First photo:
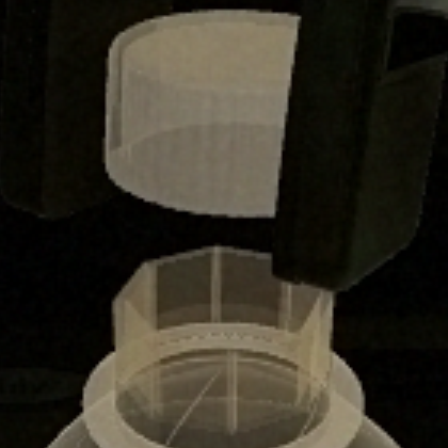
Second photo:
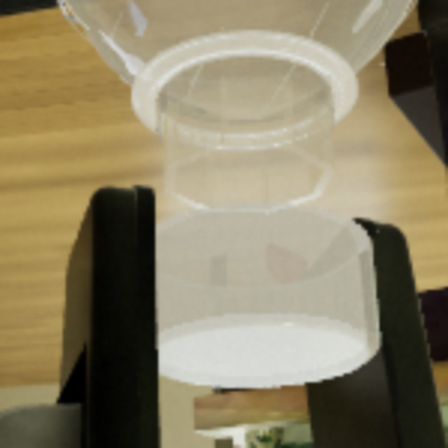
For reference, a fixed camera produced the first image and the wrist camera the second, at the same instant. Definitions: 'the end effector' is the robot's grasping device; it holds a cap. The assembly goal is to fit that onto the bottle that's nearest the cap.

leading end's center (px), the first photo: [240, 163]
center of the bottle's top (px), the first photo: [223, 296]
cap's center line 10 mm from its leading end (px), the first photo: [245, 74]
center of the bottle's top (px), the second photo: [246, 181]
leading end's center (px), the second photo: [251, 252]
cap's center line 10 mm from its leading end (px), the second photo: [255, 330]
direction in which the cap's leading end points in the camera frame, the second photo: [-0.01, -0.89, 0.45]
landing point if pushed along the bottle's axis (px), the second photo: [247, 159]
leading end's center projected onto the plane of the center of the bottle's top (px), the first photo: [236, 267]

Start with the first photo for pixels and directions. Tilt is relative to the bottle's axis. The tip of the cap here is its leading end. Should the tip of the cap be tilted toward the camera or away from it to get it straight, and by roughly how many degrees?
Away from the camera, 2°

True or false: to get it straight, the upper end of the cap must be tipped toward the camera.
True

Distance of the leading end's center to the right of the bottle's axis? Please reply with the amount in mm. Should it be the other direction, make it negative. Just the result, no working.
1.3

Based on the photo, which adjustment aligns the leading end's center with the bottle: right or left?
left

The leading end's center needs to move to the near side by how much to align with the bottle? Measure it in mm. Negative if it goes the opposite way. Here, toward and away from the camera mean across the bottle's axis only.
6.5

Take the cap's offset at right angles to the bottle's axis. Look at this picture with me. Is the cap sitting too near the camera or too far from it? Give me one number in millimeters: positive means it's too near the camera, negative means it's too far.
-6.5 mm
